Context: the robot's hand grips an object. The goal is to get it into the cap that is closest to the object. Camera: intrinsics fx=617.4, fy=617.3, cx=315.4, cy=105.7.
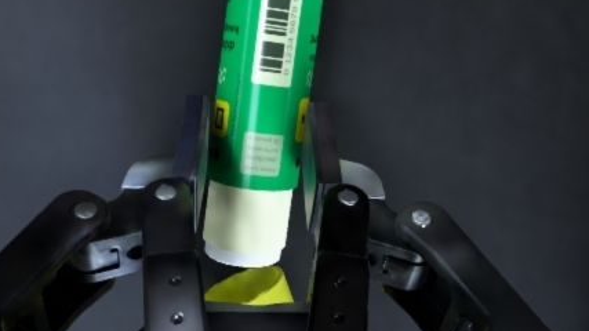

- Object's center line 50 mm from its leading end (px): (262, 103)
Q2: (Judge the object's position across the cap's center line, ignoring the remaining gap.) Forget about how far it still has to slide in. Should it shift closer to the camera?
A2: No
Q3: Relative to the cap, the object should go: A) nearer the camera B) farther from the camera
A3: B
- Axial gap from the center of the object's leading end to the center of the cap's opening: 11.9 mm
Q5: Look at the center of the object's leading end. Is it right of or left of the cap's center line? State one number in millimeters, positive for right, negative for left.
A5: +4.6
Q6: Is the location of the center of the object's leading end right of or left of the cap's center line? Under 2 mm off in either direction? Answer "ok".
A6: Right
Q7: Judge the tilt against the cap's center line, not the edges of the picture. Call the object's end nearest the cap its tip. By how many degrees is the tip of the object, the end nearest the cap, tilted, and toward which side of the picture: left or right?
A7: 27° to the left
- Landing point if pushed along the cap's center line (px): (254, 287)
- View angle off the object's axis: 72°
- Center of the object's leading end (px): (242, 254)
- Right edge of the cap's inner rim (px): (278, 271)
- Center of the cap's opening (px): (239, 287)
